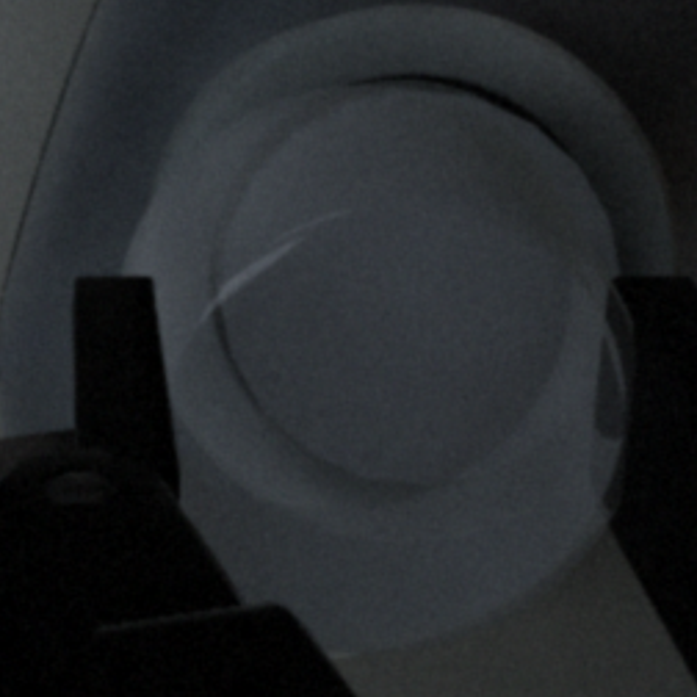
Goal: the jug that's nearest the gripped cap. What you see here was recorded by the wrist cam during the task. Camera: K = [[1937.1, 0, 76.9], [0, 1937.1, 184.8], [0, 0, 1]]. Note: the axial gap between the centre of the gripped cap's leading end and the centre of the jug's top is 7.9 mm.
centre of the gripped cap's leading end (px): (348, 310)
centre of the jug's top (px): (419, 289)
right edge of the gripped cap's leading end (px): (584, 302)
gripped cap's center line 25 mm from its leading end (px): (392, 429)
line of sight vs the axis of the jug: 8°
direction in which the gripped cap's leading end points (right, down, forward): [-0.02, -0.34, 0.94]
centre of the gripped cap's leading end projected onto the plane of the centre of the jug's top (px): (344, 299)
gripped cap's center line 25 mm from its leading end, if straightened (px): (362, 349)
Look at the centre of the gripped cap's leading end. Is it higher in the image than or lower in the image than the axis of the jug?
lower
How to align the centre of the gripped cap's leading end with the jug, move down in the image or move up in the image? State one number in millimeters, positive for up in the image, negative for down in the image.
1.2
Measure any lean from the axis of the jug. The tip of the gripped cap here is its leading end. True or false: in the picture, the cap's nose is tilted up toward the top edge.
True
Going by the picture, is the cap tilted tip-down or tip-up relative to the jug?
tip-up
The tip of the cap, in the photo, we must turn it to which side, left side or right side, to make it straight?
right
